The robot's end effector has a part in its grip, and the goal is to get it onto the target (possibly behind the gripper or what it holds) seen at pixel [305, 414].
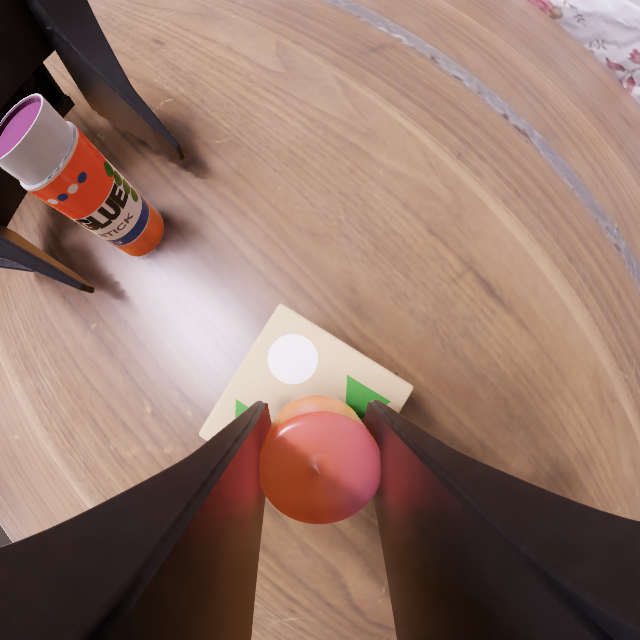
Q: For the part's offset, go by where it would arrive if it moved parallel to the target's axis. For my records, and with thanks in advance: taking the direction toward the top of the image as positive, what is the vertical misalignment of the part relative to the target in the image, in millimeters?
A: -7 mm
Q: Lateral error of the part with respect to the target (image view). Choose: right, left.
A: Right
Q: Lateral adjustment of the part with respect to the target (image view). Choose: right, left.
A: Left
